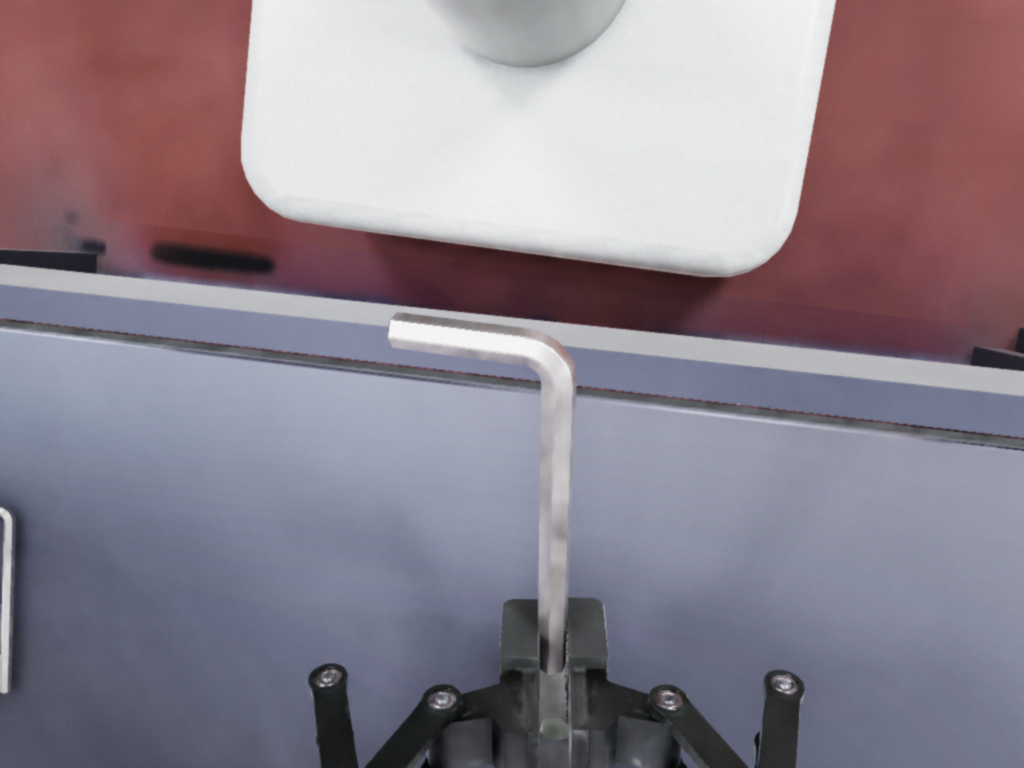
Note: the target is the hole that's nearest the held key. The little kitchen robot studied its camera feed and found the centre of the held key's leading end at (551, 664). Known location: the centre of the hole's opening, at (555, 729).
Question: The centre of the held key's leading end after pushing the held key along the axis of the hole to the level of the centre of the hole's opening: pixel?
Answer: (543, 743)
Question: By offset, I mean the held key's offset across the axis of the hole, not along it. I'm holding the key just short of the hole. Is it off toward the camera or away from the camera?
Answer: It's off toward the camera.
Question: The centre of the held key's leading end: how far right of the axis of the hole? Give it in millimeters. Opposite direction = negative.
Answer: -2.3
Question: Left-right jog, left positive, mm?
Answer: -2.3 mm
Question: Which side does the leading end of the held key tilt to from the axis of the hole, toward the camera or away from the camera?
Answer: away
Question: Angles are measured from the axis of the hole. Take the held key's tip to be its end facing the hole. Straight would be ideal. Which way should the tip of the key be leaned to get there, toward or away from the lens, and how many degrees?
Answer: Toward the lens, 12°
